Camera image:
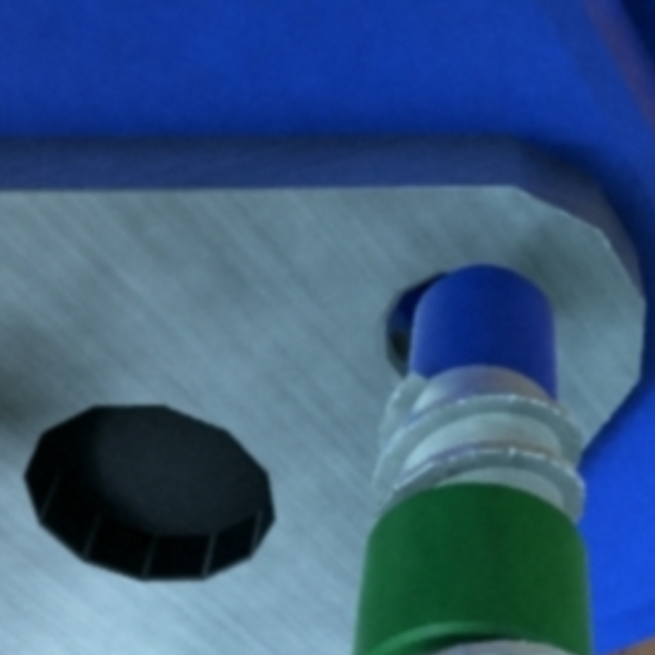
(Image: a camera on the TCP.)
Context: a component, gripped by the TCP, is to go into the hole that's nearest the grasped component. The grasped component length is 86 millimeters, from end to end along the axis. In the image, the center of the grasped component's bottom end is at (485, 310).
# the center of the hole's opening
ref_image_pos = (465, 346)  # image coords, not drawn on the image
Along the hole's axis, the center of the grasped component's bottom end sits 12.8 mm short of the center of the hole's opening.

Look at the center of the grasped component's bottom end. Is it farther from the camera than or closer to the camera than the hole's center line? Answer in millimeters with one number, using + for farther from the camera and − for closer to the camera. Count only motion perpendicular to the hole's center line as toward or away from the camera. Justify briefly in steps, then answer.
Leading end at (485, 310), hole at (465, 346)
Gap along the axis ≈ 12.8 mm
Pushed straight in, it lands at (484, 251)
Its miss has a component of 95.1 px closer to the camera
Scale that way ≈ 6.64 px/mm
Offset = 95.1 / 6.64 = 14.3 mm
Answer: -14.3
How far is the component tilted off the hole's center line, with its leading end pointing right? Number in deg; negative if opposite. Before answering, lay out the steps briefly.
Leading end at (485, 310)
30 mm back along its center line: (478, 492)
If it were straight, that would be at (486, 488)
The difference has a component of 8.1 px left
At about 10.51 px/mm, that's 8.1 / 10.51 = 0.8 mm
Its tail end leans asin(0.8 / 30) = 2° that way, so its leading end points right
Answer: 2
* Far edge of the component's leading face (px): (484, 359)
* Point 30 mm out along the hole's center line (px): (463, 505)
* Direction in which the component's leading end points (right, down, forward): [-0.01, -0.65, 0.76]
